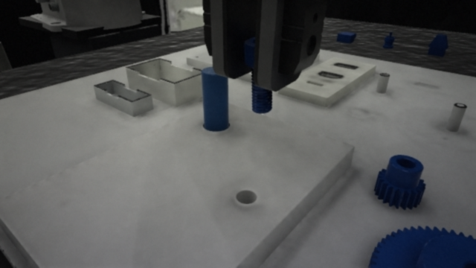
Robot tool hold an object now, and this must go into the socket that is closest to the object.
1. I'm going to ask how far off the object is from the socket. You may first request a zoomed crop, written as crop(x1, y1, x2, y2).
crop(130, 60, 300, 230)
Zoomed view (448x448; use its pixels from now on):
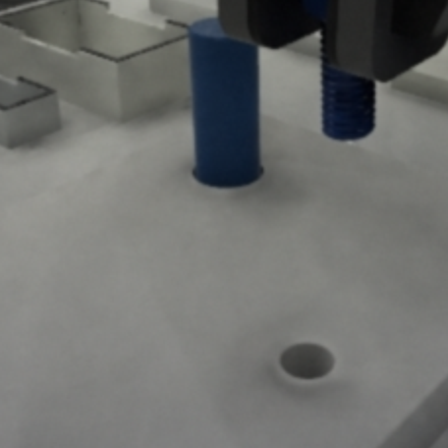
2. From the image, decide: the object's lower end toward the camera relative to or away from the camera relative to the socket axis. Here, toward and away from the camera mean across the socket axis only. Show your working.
Bottom at [348, 129], socket at [307, 359]
Gap along the axis ≈ 42.0 mm
Pushed straight in, it lands at [339, 353]
Its miss has a component of 7.4 px away from the camera
Scale that way ≈ 3.83 px/mm
Offset = 7.4 / 3.83 = 1.9 mm
=> away
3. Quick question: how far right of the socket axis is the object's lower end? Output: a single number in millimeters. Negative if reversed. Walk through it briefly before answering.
Bottom at [348, 129], socket at [307, 359]
Gap along the axis ≈ 42.0 mm
Pushed straight in, it lands at [339, 353]
Its miss has a component of 31.6 px right
Scale that way ≈ 5.88 px/mm
Offset = 31.6 / 5.88 = 5.4 mm
=> 5.4
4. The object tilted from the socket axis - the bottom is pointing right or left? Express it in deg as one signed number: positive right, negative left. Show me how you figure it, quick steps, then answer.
Bottom at [348, 129]
10 mm back along its center line: [348, 66]
If it were straight, that would be at [350, 65]
The difference has a component of 2.6 px left
At about 7.1 px/mm, that's 2.6 / 7.1 = 0.4 mm
Its top leans asin(0.4 / 10) = 2° that way, so its bottom points right
=> 2
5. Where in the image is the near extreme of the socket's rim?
[306, 377]
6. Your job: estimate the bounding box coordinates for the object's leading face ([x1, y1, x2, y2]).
[322, 117, 374, 142]
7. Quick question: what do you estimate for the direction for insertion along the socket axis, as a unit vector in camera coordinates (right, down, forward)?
[0.00, 0.87, 0.49]
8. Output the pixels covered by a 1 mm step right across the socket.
5.9
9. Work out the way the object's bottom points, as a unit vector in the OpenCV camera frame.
[0.04, 0.85, 0.53]
